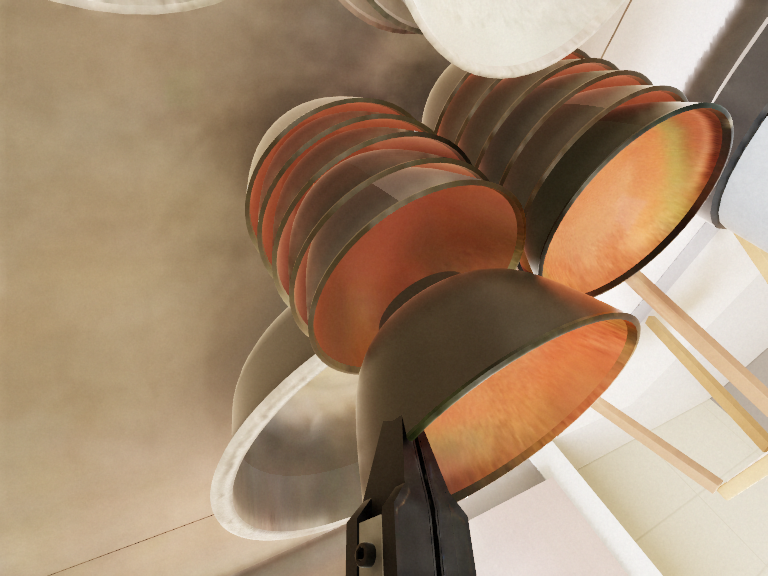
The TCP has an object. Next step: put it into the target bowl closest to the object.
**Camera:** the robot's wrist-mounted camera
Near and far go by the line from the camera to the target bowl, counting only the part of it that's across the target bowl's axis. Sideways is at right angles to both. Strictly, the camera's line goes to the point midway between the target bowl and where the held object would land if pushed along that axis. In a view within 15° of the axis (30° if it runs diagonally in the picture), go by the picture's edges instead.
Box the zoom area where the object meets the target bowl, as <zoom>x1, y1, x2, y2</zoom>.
<zoom>220, 50, 600, 430</zoom>
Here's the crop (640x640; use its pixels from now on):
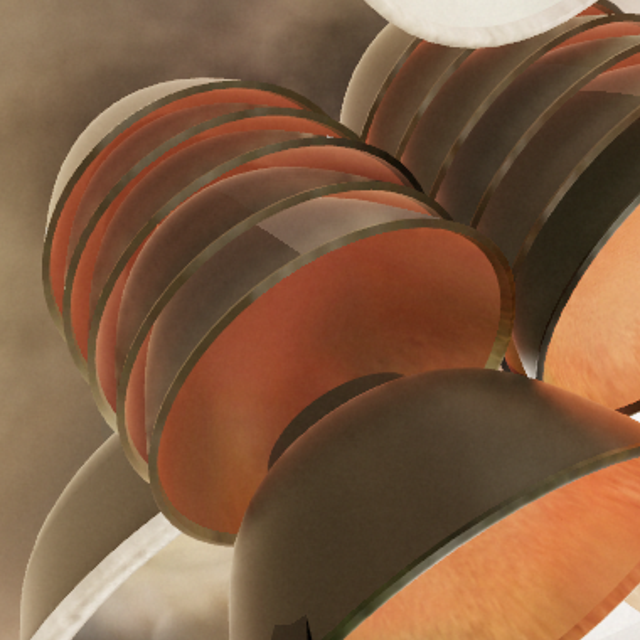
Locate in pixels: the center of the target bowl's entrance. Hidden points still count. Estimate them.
(346, 407)
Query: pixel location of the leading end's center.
(347, 439)
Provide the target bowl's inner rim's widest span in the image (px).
408 px
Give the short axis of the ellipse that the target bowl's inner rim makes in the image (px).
233 px
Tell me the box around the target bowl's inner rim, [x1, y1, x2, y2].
[159, 229, 509, 542]
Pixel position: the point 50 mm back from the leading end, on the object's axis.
(451, 585)
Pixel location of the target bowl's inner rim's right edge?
(506, 280)
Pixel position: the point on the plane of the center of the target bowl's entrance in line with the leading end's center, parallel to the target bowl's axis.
(324, 410)
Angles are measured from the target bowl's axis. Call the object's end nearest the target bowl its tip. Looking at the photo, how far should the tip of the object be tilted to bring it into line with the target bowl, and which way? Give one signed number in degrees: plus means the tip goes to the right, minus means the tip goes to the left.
-2.2°
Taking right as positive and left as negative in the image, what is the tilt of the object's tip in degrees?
2.2°
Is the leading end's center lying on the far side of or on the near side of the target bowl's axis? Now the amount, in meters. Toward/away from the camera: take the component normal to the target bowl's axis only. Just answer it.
Near side, 0.0056 m
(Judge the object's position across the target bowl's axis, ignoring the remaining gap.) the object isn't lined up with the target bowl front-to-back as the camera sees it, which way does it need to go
back, away from the camera
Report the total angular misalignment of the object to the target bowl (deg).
2.2 deg
